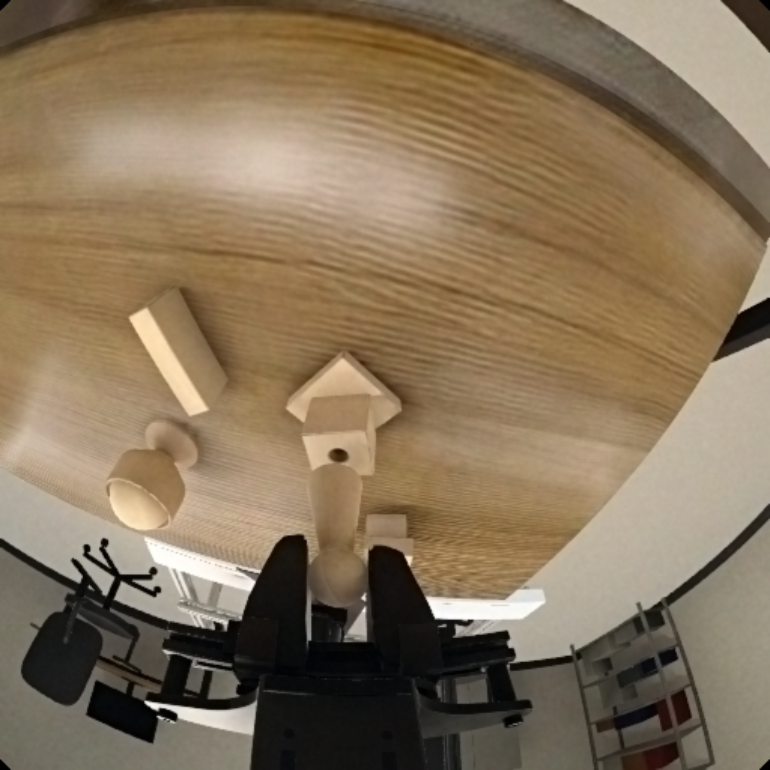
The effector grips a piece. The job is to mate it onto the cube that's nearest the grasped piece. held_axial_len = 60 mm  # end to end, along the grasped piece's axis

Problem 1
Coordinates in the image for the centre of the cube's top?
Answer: (338,456)
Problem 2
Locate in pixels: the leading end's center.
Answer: (334,485)
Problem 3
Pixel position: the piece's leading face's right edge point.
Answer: (361,487)
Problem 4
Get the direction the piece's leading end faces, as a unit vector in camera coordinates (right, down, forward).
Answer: [-0.13, -0.40, 0.91]
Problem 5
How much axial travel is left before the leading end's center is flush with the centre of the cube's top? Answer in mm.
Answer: 18.5 mm
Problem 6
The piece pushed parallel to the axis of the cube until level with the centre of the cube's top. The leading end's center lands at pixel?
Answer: (338,455)
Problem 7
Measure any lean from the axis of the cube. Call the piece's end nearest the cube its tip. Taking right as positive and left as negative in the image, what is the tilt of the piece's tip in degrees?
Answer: -6°
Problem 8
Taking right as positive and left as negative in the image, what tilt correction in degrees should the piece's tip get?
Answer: 6°
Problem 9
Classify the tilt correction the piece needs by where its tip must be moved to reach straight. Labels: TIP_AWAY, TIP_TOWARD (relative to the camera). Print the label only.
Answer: TIP_TOWARD
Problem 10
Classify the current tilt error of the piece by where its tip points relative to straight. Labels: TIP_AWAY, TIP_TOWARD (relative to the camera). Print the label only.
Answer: TIP_AWAY
